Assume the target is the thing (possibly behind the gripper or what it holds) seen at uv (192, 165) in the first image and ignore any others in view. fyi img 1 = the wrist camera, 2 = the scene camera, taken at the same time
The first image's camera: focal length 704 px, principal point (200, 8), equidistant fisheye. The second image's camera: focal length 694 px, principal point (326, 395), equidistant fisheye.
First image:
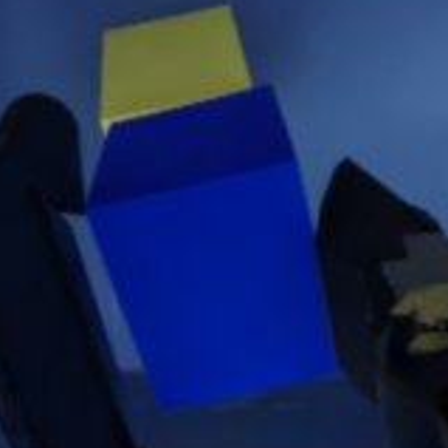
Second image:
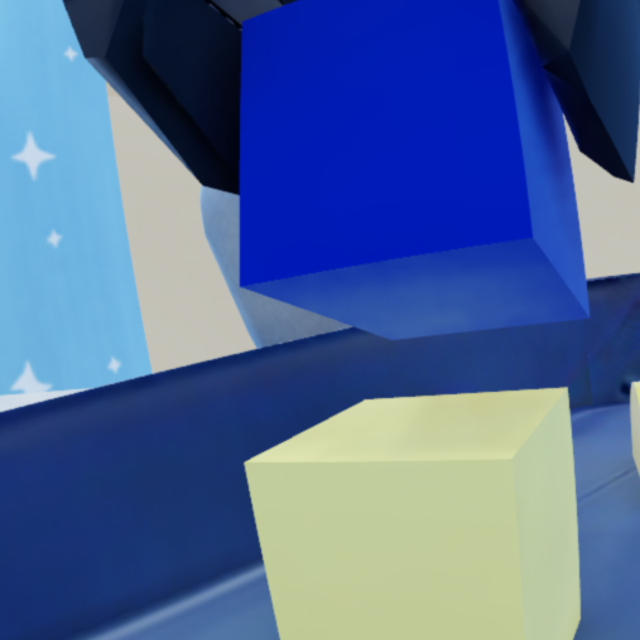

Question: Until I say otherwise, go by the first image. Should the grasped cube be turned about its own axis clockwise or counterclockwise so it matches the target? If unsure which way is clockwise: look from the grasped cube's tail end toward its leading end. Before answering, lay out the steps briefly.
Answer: Across its leading end, its midline runs from (140, 215) to (294, 179)
Matched to the target, that would run from (139, 213) to (294, 182)
So it's rolled about 2° counterclockwise
Final answer: clockwise
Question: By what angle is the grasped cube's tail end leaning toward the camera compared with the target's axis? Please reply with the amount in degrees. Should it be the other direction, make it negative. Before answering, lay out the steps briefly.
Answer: If it were straight, the grasped cube would be seen about 44° from end-on
It's seen about 27° from end-on
Its tail end leans 44 - 27 = 17° toward the camera, so its leading end points away from the camera
Final answer: +17
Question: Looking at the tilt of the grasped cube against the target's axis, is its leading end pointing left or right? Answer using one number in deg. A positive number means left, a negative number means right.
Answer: -2
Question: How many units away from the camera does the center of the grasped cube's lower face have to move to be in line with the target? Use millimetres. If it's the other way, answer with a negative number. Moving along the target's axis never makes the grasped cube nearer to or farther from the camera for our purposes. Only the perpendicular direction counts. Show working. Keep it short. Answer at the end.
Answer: The first image: leading end at (216, 198), target at (192, 165)
The second image: leading end at (442, 303), target at (420, 421)
Let g be the gap along the axis, d the offset away from the first image's camera, and s the offset to the right in the first image
s ≈ 3.4 mm
In the first image it looks 6.1 mm out along the axis: 0.65 g + 0.76 d - 0.02 s = 6.1
In the second image it looks 12.1 mm out along the axis: 0.98 g - 0.19 d - 0.1 s = 12.1
Solving: g = 12.2 mm, d = -2.4 mm
Final answer: +2.4
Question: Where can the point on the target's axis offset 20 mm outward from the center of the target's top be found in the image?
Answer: (201, 243)
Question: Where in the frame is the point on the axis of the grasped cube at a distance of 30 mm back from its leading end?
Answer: (223, 300)
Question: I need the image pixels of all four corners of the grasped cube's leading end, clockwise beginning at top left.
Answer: (110, 123), (271, 83), (313, 263), (167, 297)
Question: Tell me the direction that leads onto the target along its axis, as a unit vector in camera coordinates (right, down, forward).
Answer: [-0.08, -0.46, 0.88]
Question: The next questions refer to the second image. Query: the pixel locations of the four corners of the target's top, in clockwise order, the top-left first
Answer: (240, 463), (364, 399), (569, 385), (512, 456)
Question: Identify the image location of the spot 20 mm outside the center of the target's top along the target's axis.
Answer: (392, 236)
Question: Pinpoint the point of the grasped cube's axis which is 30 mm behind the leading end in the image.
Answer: (422, 61)
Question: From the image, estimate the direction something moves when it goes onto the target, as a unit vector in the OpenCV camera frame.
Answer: [0.16, 0.97, 0.16]
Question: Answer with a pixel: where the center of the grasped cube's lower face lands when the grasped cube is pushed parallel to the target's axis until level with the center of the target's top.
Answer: (458, 415)
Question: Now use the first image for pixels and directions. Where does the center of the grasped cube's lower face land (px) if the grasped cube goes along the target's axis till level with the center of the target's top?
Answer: (209, 152)
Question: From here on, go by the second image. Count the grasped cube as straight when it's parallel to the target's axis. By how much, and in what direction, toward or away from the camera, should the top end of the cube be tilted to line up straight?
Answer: 16° toward the camera
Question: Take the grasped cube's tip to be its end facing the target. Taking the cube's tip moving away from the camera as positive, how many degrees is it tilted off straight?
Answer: -16°
